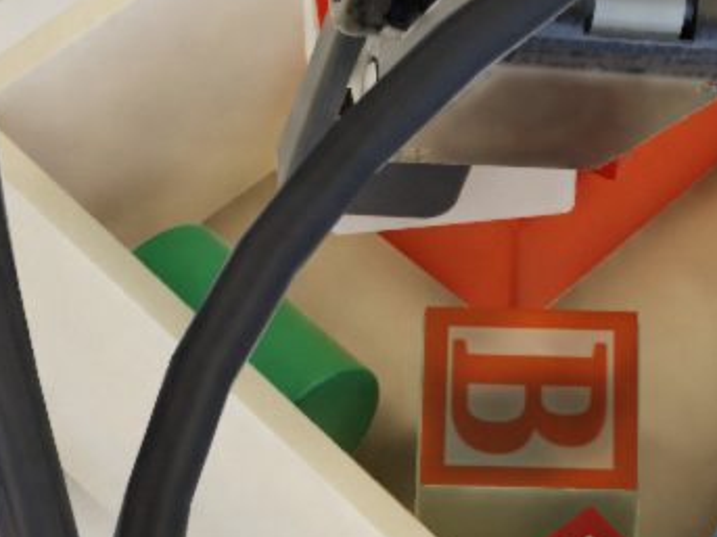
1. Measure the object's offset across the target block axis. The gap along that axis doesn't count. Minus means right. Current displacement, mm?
12.9 mm
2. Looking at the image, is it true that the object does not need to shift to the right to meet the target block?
No
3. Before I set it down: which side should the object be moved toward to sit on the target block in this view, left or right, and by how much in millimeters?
Right, 12.9 millimeters
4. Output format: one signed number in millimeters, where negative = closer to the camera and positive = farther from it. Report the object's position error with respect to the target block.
3.0
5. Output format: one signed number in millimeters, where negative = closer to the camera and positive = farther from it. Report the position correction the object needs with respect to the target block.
-3.0
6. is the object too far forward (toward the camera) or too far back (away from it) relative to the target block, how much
too far back, 3.0 mm
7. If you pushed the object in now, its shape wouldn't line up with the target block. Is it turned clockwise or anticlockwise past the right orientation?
It's turned anticlockwise past it.
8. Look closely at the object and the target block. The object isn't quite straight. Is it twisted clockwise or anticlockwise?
anticlockwise
